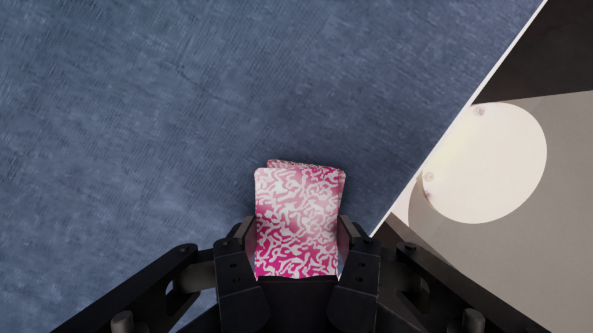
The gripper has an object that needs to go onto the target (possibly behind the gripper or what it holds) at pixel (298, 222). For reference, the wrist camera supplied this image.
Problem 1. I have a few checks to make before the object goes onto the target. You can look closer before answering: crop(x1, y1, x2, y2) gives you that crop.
crop(180, 130, 380, 330)
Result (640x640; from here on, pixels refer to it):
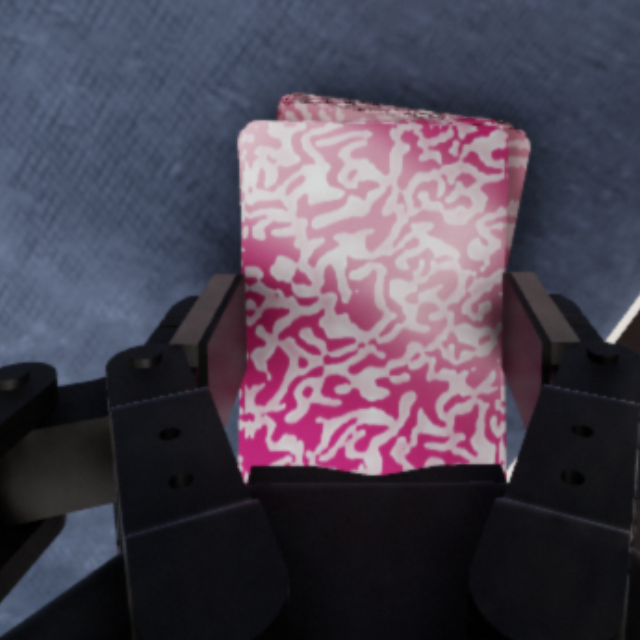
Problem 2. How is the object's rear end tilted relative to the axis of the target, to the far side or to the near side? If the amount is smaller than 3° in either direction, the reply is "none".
near side
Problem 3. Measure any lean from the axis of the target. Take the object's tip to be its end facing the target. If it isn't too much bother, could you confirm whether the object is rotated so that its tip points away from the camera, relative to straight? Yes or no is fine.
Yes
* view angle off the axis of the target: 26°
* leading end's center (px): [377, 310]
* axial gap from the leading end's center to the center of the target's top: 6.2 mm
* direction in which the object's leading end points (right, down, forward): [-0.01, -0.06, 1.00]
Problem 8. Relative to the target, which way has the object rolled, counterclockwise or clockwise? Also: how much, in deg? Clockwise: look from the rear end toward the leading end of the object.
counterclockwise, 10°
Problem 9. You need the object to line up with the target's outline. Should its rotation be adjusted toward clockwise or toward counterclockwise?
It should be adjusted toward clockwise.
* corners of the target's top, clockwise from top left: [279, 98], [535, 135], [467, 471], [235, 443]
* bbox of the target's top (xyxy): [235, 98, 535, 471]
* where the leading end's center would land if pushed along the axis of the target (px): [377, 298]
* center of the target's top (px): [379, 295]
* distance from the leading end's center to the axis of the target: 0.7 mm
